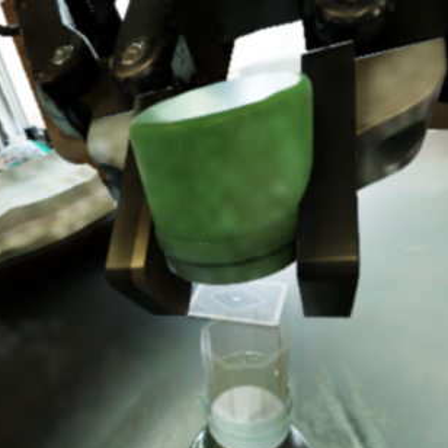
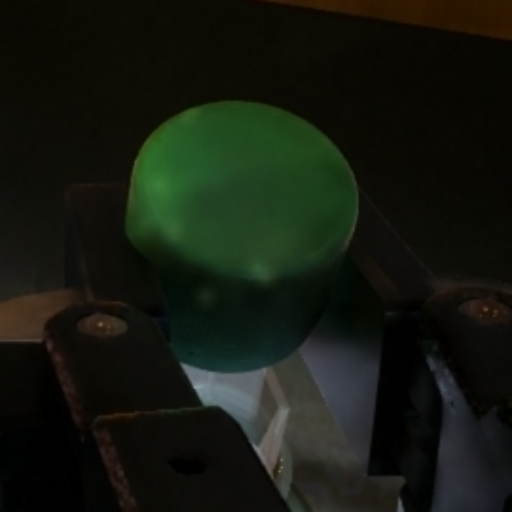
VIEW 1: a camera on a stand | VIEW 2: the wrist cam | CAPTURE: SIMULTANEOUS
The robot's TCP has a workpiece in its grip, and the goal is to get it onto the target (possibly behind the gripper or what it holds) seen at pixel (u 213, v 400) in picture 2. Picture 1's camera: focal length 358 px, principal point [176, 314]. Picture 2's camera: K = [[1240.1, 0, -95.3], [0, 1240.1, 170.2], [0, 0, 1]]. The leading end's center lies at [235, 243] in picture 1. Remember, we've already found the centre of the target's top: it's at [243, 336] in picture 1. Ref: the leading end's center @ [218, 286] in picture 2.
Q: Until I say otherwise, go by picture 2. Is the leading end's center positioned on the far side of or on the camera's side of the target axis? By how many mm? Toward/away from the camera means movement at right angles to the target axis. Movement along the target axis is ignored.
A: far side, 3.4 mm
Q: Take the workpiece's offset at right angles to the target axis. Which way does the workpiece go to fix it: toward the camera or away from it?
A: Toward the camera, 3.4 mm.
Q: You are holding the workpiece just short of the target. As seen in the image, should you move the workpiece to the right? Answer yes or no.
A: Yes
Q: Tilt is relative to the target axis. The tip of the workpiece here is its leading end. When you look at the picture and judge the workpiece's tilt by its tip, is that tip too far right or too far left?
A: The tip is too far left.
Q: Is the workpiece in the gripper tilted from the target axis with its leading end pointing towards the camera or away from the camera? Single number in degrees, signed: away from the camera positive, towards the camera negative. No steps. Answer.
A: -1
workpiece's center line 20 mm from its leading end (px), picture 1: [216, 119]
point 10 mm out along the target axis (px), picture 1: [241, 302]
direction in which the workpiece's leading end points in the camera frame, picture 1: [0.23, 0.76, 0.61]
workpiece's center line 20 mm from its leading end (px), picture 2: [242, 196]
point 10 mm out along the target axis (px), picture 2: [217, 368]
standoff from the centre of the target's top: 26.1 mm
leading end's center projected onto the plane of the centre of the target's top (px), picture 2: [207, 377]
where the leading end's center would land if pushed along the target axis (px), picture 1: [242, 347]
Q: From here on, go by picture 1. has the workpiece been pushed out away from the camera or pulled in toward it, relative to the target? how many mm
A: pulled in toward the camera, 3.6 mm
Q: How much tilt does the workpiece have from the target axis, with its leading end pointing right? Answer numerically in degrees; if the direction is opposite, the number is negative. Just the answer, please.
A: 4
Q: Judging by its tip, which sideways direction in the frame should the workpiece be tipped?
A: Left
